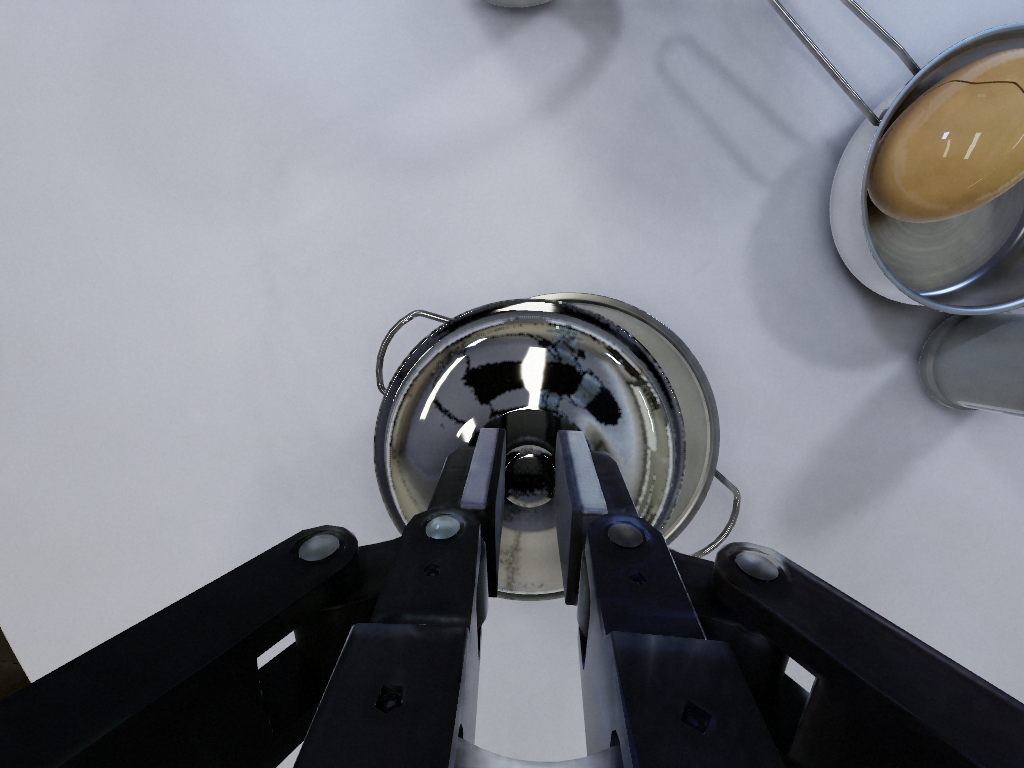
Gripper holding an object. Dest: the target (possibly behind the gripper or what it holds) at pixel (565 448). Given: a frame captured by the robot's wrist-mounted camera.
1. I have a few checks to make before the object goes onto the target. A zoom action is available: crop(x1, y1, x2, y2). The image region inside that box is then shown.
crop(230, 60, 830, 660)
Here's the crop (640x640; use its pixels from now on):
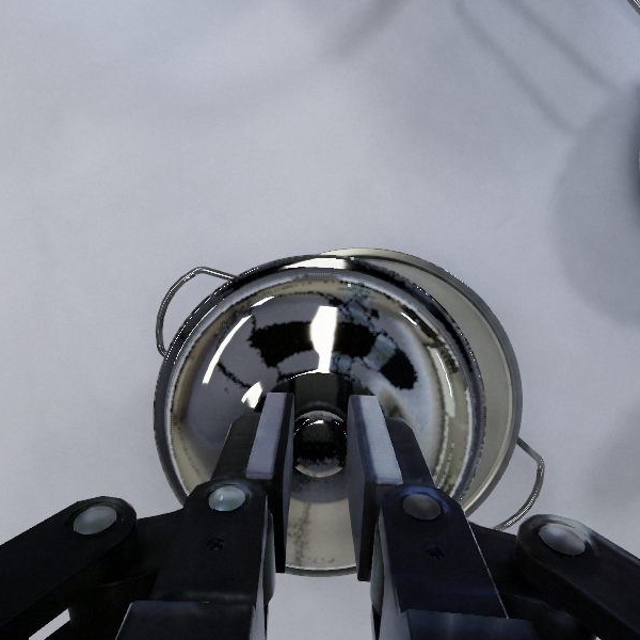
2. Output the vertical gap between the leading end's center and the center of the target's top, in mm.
4.7
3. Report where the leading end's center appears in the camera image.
(318, 423)
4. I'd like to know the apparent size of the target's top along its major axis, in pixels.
326
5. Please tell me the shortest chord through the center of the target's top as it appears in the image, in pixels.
309
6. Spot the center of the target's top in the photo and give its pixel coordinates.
(358, 413)
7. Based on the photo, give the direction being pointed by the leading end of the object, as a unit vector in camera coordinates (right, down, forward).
[0.03, -0.14, 0.99]
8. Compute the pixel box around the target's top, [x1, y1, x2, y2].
[196, 248, 522, 558]
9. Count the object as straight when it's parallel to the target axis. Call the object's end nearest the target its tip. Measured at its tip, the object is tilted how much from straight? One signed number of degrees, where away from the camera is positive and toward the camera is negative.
+3°
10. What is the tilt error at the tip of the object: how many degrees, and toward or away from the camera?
3° away from the camera
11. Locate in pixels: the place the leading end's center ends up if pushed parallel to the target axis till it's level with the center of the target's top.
(318, 417)
